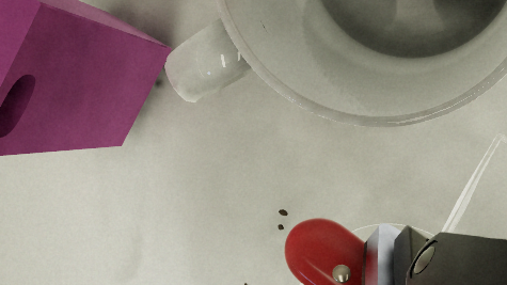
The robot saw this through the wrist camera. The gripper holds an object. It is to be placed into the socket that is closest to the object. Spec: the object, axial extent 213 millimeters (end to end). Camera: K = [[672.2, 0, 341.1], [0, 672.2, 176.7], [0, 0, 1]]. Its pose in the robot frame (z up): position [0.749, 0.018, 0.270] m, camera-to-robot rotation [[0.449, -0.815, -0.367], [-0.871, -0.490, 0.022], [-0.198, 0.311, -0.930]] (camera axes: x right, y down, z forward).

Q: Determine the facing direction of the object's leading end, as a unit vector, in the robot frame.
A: [0.08, 0.99, -0.09]

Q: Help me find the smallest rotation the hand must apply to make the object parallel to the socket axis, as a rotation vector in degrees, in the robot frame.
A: [5, 0, 5]

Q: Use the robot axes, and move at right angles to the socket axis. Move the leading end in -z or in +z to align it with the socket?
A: +z

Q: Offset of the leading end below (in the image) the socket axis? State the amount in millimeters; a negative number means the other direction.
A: -7.1

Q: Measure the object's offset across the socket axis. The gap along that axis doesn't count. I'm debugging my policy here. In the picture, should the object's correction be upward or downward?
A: Downward

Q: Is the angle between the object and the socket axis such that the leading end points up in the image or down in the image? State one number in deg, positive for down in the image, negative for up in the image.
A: -6.6

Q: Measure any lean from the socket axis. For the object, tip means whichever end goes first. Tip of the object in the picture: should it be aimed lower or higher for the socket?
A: lower

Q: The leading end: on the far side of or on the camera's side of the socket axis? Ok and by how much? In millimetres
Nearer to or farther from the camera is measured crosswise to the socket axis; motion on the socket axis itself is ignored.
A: 2.9 mm to the camera's side

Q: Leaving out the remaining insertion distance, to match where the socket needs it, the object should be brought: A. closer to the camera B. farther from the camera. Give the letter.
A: B

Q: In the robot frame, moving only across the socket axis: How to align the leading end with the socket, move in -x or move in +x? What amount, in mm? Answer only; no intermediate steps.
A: 7.6 mm -x

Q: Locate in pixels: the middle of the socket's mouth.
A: (14, 106)

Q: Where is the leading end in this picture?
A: (290, 231)

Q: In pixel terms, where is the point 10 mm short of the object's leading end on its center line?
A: (321, 253)

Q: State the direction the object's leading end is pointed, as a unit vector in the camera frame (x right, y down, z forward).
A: [-0.81, -0.58, 0.08]

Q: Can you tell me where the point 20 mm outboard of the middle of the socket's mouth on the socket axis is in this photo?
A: (79, 143)

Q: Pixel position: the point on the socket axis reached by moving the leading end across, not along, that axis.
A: (277, 255)

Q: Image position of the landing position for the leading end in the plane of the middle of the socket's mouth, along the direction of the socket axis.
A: (24, 80)
